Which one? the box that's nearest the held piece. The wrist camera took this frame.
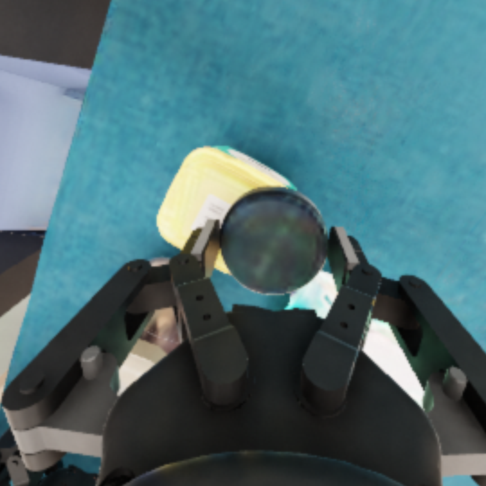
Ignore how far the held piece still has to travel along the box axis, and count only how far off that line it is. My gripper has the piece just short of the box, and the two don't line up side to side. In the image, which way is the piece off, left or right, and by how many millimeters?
Right, 28.0 mm
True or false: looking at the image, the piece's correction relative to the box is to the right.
False
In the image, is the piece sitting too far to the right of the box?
Yes
